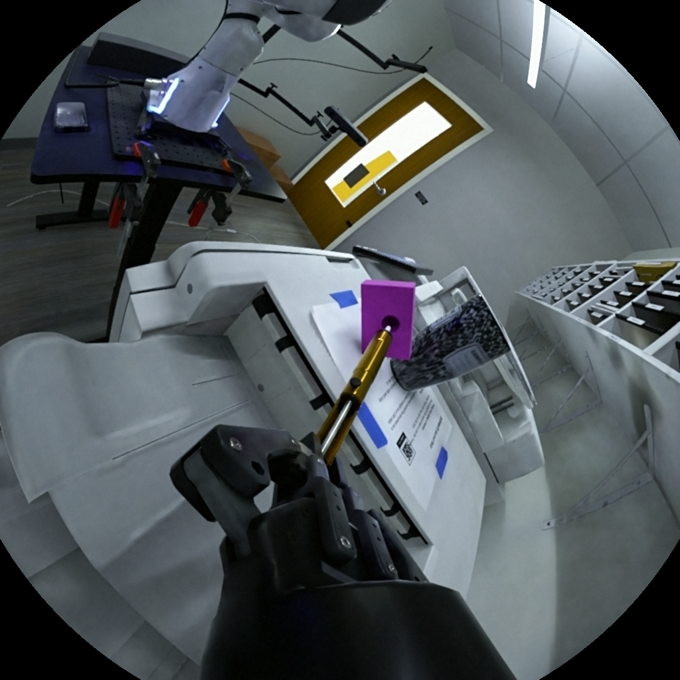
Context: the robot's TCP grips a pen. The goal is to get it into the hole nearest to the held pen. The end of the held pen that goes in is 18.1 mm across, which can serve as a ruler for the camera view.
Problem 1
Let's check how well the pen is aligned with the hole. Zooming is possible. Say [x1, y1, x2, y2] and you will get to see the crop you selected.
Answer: [340, 280, 440, 380]
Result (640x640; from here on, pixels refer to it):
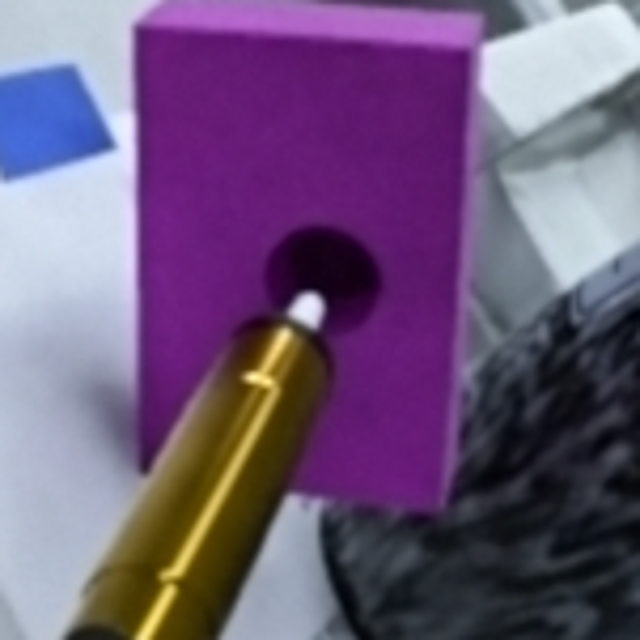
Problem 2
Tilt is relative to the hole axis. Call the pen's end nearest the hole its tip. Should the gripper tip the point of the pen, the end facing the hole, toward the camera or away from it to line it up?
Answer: Away from it
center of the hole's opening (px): (321, 282)
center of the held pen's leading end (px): (309, 306)
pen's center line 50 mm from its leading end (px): (231, 459)
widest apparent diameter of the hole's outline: 119 px
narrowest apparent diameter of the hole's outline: 108 px
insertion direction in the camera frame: [0.34, -0.41, 0.84]
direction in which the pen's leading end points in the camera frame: [0.38, -0.49, 0.78]
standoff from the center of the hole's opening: 1.13 cm
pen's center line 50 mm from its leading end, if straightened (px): (246, 433)
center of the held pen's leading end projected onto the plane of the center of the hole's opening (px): (321, 282)
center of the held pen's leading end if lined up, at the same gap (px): (310, 306)
